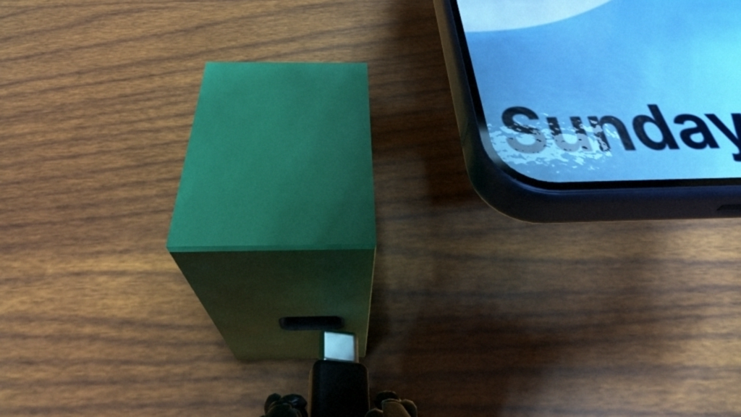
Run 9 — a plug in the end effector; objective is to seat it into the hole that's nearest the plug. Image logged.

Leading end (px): (338, 331)
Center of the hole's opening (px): (312, 323)
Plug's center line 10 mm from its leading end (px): (338, 377)
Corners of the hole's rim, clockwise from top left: (280, 317), (341, 315), (341, 328), (284, 330)
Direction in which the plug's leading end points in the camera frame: [-0.05, -0.72, 0.69]
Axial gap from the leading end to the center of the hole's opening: 2.5 mm

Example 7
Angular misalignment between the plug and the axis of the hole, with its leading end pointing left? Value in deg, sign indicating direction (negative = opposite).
-0.4

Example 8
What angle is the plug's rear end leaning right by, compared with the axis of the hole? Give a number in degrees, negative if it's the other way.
-0.4

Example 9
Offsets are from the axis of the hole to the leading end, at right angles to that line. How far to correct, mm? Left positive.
5.7 mm

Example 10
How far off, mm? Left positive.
-5.7 mm

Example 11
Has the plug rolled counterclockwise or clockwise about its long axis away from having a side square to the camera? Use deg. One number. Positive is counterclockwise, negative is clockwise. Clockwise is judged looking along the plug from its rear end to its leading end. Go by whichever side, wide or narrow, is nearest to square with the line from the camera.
-14.3

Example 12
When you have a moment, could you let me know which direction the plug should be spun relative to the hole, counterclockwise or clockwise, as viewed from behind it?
Counterclockwise

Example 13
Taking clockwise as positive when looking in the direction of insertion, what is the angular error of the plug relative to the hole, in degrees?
15.1°

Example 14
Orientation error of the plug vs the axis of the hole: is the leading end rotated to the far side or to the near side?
Far side

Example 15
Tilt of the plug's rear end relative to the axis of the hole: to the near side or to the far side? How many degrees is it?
Near side, 10.4°
